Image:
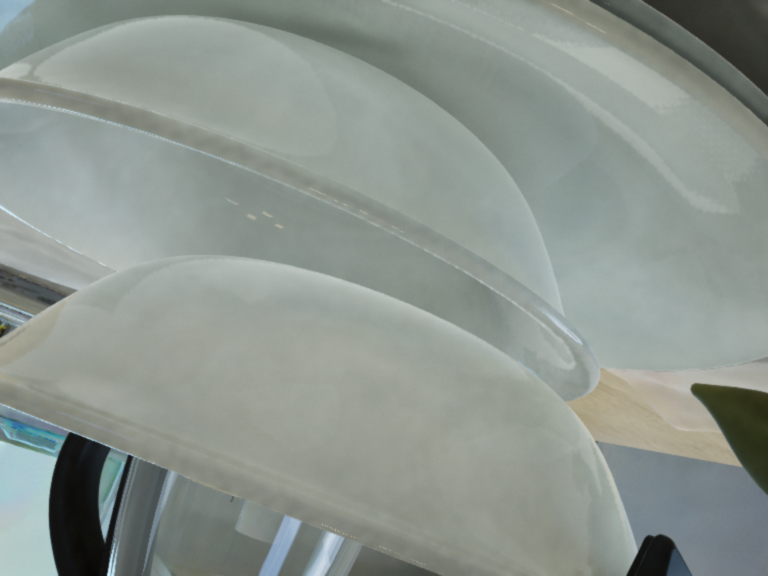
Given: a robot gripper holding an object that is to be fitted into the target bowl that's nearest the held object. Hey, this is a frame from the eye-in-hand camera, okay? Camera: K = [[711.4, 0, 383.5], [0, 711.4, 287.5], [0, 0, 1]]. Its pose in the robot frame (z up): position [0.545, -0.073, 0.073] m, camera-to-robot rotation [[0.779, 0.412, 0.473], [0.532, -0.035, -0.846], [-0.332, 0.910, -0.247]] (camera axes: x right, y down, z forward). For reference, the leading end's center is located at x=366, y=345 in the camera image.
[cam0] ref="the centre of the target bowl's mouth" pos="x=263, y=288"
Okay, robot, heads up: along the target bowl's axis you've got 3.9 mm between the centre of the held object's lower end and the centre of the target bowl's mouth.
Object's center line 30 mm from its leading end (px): x=312, y=488
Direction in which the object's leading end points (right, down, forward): [0.34, -0.88, 0.32]
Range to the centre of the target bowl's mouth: 14.9 cm
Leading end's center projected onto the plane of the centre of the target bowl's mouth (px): x=373, y=327
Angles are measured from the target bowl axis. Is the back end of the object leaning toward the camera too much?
Yes
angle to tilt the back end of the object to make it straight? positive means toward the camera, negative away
-4°
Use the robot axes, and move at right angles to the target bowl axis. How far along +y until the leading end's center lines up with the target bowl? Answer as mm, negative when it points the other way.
-12.7
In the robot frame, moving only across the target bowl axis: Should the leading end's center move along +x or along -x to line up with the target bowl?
-x
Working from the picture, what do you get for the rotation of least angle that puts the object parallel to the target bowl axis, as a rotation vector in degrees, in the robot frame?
[3, 3, 0]
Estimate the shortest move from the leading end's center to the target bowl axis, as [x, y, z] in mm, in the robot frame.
[-20.5, -12.7, 0.0]
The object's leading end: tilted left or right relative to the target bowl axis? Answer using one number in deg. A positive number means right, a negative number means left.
1
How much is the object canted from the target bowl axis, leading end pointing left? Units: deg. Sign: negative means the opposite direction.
-1
